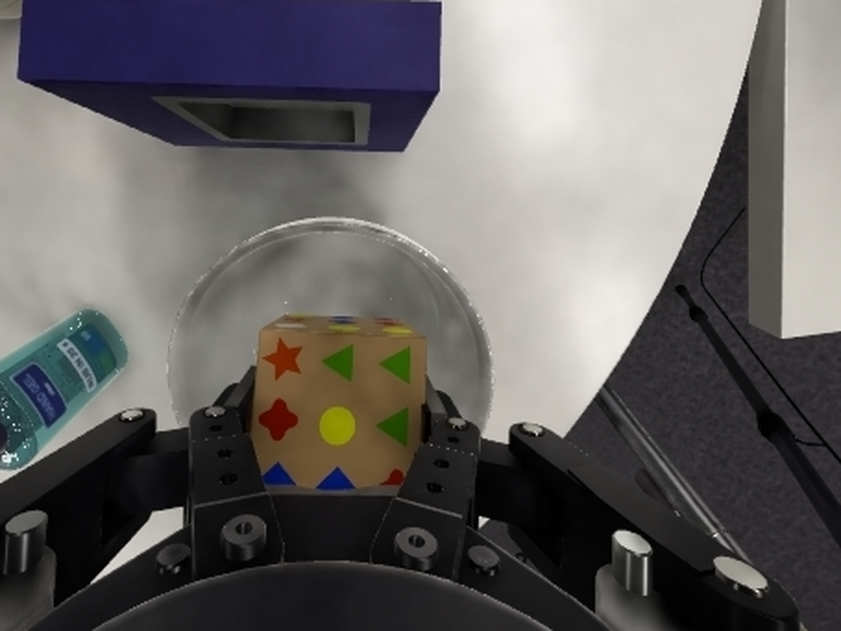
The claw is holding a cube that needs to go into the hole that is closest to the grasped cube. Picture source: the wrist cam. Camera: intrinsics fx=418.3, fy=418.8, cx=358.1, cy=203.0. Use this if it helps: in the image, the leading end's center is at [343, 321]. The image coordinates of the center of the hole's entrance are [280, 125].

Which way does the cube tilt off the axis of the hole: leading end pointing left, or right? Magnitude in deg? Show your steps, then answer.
Leading end at [343, 321]
50 mm back along its center line: [337, 464]
If it were straight, that would be at [338, 456]
The difference has a component of 2.2 px left
At about 2.72 px/mm, that's 2.2 / 2.72 = 0.8 mm
Its rear end leans asin(0.8 / 50) = 1° that way, so its leading end points right
Answer: right, 1°
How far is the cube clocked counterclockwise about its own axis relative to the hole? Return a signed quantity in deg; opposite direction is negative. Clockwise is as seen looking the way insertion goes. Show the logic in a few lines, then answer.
Across its leading end, its midline runs from [272, 318] to [413, 323]
Matched to the hole, that would run from [273, 318] to [413, 323]
So it's rolled about 2° clockwise
Answer: -2
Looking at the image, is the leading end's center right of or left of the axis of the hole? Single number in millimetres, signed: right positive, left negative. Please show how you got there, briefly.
Leading end at [343, 321], hole at [280, 125]
Gap along the axis ≈ 74.0 mm
Pushed straight in, it lands at [349, 128]
Its miss has a component of 69.0 px right
Scale that way ≈ 2.59 px/mm
Offset = 69.0 / 2.59 = 26.6 mm
Answer: 26.6
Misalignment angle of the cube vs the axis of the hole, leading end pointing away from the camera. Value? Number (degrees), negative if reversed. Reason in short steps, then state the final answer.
Leading end at [343, 321]
50 mm back along its center line: [337, 464]
If it were straight, that would be at [338, 456]
The difference has a component of 9.1 px towards the camera
At about 1.54 px/mm, that's 9.1 / 1.54 = 5.9 mm
Its rear end leans asin(5.9 / 50) = 7° that way, so its leading end points away from the camera
Answer: 7
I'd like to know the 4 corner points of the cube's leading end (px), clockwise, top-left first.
[258, 327], [283, 312], [403, 316], [426, 333]
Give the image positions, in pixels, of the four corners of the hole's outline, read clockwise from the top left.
[172, 101], [353, 107], [355, 142], [229, 139]
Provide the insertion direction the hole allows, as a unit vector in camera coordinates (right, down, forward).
[0.03, -1.00, 0.05]
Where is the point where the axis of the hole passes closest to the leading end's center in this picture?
[272, 319]
